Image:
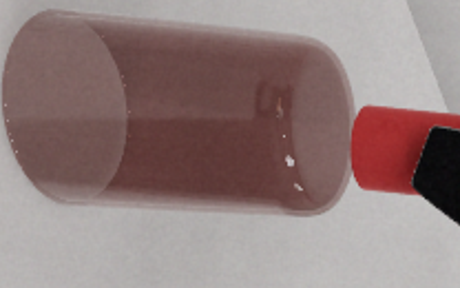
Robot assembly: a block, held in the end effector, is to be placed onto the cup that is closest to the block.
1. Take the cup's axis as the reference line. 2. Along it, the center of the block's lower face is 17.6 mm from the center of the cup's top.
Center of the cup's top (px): (327, 130)
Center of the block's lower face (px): (365, 147)
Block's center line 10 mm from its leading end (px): (395, 150)
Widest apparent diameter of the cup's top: 165 px
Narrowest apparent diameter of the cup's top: 67 px
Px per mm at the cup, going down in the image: 3.0
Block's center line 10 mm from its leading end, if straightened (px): (395, 150)
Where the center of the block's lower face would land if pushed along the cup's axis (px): (314, 143)
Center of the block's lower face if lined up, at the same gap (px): (377, 134)
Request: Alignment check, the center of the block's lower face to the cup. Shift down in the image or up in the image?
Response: Up
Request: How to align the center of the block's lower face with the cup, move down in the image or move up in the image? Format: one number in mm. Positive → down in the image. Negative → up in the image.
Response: -4.8
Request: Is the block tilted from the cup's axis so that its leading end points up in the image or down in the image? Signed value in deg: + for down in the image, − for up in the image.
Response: -1.1
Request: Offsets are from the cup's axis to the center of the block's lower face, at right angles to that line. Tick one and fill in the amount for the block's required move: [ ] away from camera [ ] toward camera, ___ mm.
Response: Away from camera, 10.4 mm
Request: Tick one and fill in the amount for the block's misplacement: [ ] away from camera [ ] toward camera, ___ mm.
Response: Toward camera, 10.4 mm
